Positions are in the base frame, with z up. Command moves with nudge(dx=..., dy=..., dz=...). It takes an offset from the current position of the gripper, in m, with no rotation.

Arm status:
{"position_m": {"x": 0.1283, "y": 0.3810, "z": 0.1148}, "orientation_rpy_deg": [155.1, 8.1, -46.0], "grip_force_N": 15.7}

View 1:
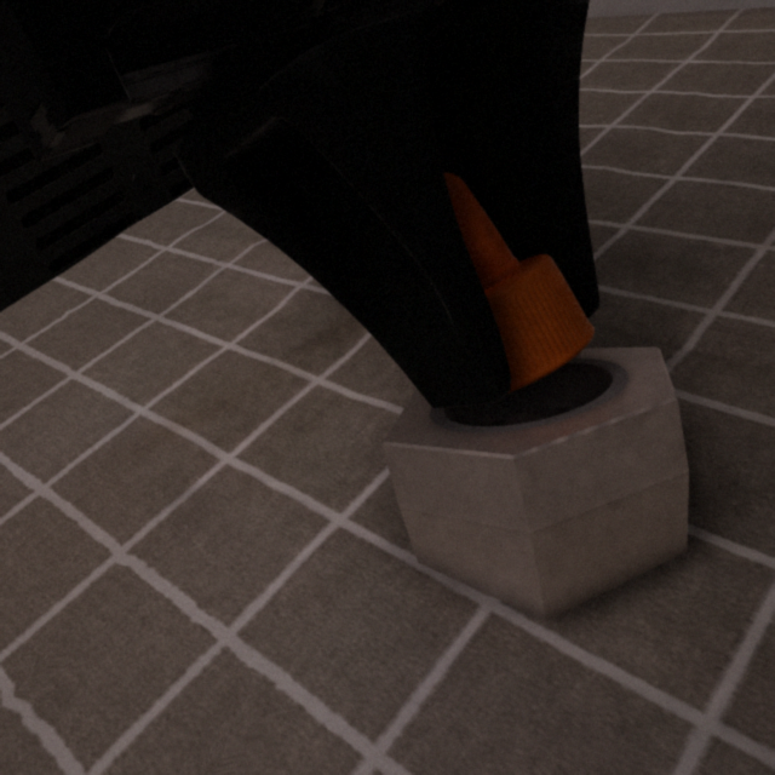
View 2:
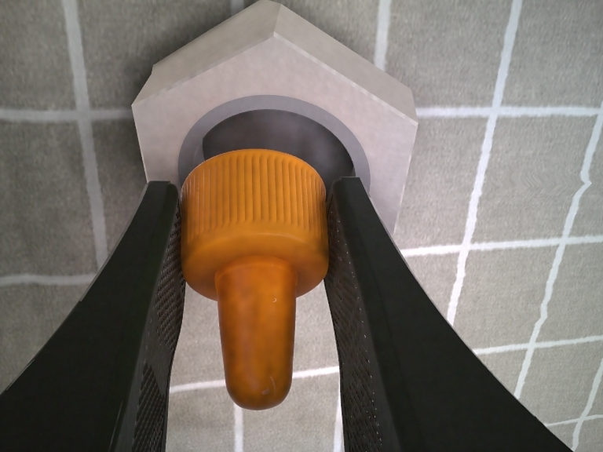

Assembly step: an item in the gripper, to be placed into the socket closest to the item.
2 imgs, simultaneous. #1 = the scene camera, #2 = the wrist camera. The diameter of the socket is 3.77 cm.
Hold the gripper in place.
nudge(dx=0.0000, dy=0.0000, dz=0.0000)
